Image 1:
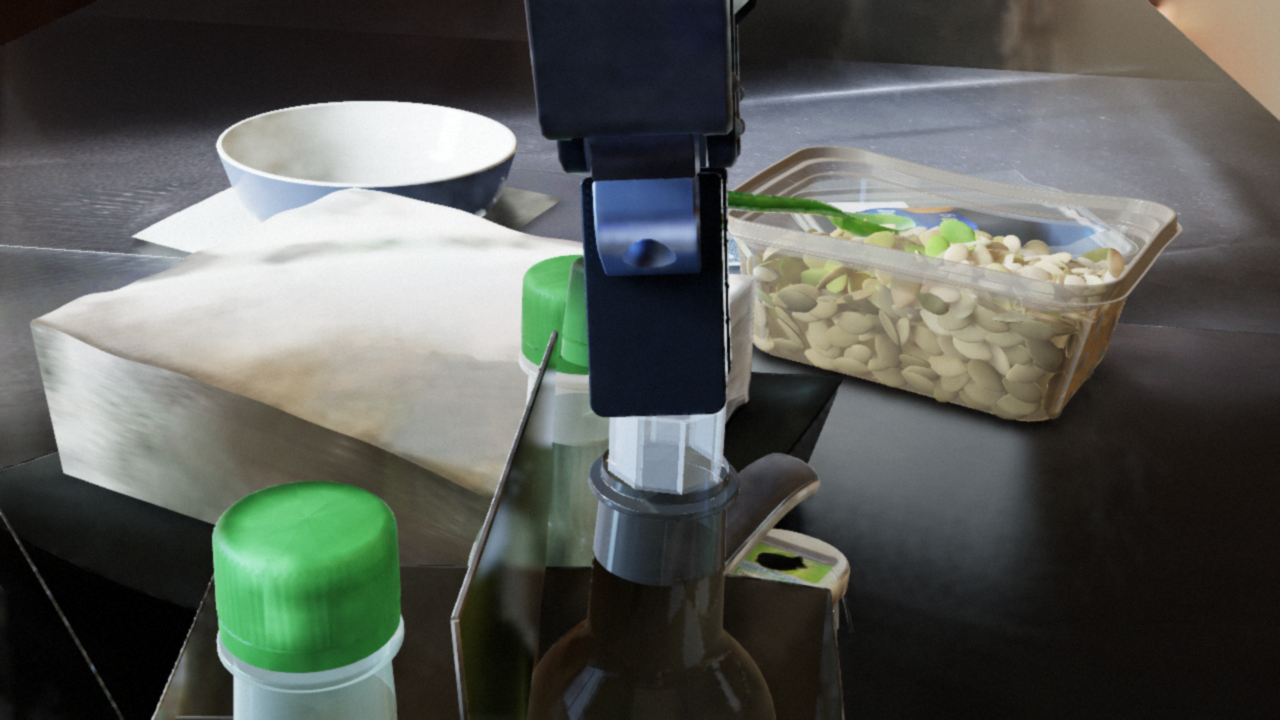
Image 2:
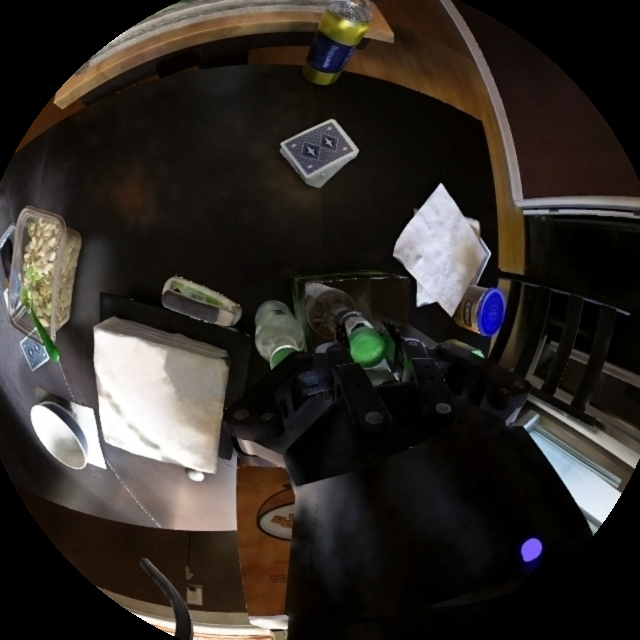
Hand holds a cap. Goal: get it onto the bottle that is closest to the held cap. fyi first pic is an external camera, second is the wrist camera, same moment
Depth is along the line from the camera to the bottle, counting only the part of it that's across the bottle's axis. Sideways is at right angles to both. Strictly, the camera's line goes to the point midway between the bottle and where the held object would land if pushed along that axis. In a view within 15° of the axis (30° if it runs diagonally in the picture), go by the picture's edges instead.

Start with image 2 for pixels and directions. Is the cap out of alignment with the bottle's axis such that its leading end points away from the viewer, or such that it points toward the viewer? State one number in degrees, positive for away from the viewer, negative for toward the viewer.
+13

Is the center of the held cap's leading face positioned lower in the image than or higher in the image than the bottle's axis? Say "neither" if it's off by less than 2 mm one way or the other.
Lower

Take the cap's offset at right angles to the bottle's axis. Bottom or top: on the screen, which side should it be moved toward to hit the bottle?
top

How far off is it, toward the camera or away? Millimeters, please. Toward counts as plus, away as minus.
-3.4 mm

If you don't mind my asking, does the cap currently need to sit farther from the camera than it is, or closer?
closer
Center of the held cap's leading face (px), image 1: x=635, y=363
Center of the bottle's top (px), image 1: x=669, y=397
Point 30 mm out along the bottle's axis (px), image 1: x=677, y=231
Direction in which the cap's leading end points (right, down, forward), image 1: [-0.10, 0.98, 0.17]
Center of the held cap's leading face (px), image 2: x=363, y=344
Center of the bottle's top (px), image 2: x=361, y=333
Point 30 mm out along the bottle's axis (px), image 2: x=380, y=348
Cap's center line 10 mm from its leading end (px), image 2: x=366, y=348
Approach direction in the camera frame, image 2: [-0.25, -0.24, 0.94]
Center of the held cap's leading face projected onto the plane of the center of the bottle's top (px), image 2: x=360, y=341
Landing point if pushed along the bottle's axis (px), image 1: x=634, y=392

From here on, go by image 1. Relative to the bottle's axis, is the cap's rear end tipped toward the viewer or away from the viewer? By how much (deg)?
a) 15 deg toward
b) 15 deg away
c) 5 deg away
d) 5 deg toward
b

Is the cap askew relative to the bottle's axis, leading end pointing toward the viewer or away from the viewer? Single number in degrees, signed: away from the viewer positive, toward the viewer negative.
-15
